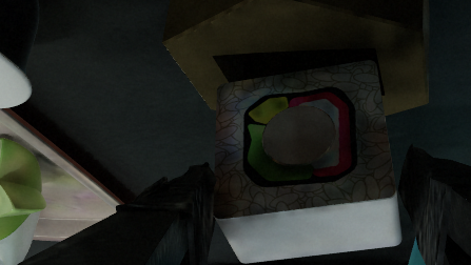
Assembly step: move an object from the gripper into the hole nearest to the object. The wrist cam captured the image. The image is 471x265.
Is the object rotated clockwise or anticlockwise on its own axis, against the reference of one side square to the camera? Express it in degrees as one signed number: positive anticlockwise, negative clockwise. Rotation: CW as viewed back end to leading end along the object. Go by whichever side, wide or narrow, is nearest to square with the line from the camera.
7

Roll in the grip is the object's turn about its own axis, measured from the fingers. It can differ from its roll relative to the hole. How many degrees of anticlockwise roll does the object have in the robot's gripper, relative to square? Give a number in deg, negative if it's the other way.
11

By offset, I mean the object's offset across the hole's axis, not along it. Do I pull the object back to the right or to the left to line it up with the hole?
left

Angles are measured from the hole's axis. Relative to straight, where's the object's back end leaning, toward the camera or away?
It's leaning toward the camera.

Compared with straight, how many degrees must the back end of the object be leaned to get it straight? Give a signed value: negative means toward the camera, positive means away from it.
+13°

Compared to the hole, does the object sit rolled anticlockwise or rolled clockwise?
clockwise

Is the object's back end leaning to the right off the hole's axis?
yes

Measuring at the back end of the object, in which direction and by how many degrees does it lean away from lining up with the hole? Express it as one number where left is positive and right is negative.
-7°

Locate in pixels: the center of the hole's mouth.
[301, 76]

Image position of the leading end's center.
[302, 100]

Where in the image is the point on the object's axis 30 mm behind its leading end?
[309, 207]

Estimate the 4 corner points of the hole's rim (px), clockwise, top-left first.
[211, 54], [375, 47], [385, 96], [239, 100]

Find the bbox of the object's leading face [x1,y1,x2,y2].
[216, 58, 382, 136]

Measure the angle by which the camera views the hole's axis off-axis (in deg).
61 deg

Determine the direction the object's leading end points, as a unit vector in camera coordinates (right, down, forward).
[-0.02, -0.81, 0.59]

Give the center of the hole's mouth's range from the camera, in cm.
16.4 cm

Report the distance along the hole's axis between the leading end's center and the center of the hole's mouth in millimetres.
6 mm

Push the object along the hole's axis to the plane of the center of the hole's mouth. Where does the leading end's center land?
[304, 76]

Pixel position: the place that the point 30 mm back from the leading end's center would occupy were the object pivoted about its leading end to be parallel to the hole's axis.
[292, 219]

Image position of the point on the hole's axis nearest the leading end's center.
[298, 99]
